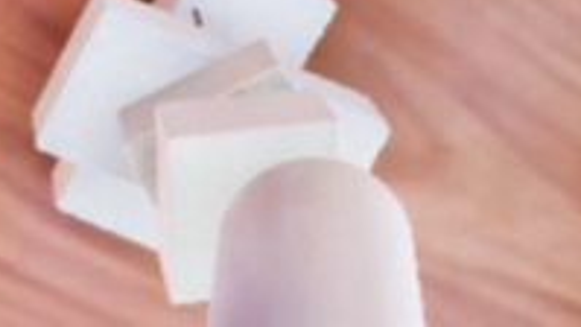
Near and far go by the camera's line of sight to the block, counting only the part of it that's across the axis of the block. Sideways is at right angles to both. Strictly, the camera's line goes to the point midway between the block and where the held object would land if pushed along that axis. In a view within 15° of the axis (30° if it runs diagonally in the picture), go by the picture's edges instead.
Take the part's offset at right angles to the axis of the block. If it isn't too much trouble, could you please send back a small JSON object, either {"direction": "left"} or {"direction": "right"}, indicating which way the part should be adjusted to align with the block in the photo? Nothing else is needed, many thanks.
{"direction": "left"}
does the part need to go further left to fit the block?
yes
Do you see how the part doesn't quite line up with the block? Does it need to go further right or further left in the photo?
It needs to go further left.
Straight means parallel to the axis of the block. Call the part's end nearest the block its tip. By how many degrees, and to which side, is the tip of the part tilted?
14.0° to the right
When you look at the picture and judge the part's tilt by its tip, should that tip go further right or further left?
The tip should go further left.
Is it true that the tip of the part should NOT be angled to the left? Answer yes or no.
no
